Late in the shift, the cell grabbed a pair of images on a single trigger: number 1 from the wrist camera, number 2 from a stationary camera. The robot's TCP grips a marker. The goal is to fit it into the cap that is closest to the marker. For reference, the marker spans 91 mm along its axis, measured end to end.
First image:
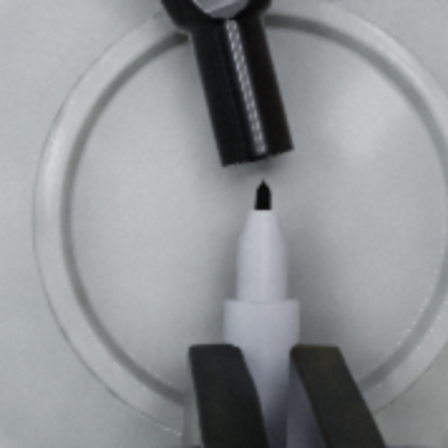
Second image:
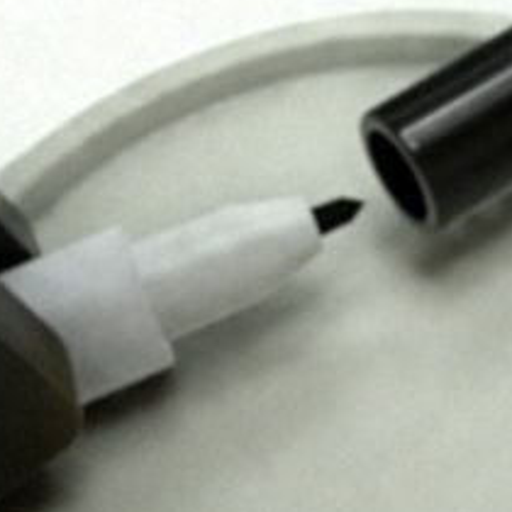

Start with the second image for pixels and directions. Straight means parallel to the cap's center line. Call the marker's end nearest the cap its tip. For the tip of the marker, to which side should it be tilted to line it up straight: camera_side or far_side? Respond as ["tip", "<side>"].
["tip", "far_side"]

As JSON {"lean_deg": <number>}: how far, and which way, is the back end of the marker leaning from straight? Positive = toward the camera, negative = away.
{"lean_deg": -12}

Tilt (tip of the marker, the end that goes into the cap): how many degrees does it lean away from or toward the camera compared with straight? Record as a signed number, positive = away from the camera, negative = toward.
-12°

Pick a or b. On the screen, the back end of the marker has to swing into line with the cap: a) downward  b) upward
a

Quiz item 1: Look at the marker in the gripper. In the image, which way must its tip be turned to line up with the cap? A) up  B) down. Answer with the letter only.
A

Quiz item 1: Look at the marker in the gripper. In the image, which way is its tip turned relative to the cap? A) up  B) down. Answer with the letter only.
B
